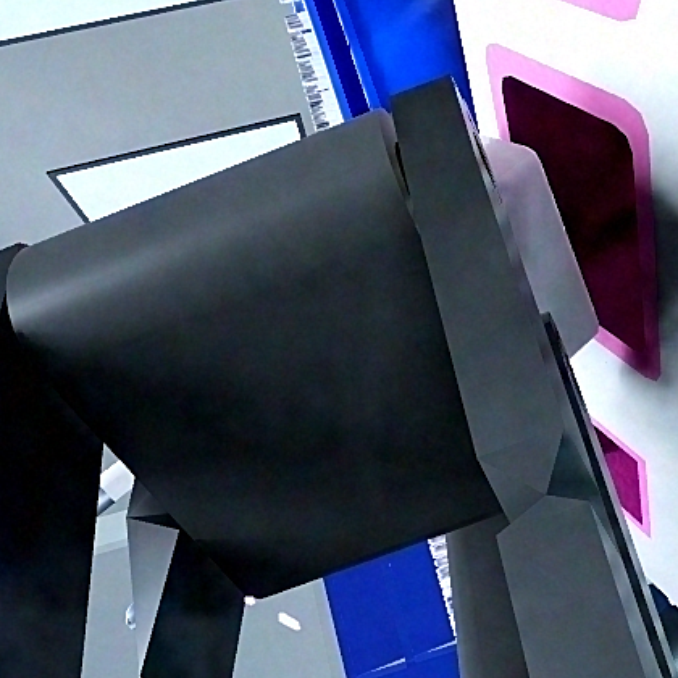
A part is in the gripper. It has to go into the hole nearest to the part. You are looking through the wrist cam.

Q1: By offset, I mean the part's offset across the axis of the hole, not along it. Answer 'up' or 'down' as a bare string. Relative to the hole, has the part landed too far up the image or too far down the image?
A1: up

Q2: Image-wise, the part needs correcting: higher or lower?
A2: Lower

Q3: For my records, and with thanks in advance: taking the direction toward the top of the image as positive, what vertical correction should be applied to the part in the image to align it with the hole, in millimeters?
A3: -2.7 mm

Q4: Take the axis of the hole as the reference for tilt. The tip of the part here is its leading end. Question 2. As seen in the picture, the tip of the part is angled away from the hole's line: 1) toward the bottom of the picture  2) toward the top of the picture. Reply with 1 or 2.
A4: 2

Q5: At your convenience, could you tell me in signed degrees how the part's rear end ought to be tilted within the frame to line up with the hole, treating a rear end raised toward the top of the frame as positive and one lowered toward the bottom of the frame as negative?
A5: +8°

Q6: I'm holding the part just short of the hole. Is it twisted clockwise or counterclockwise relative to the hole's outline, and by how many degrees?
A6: Counterclockwise, 8 degrees.

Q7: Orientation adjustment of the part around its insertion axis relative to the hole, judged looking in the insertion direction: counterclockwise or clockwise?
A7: clockwise

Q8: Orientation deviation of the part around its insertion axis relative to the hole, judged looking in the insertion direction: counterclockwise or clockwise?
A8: counterclockwise

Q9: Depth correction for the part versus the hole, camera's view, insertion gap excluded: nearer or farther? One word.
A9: nearer
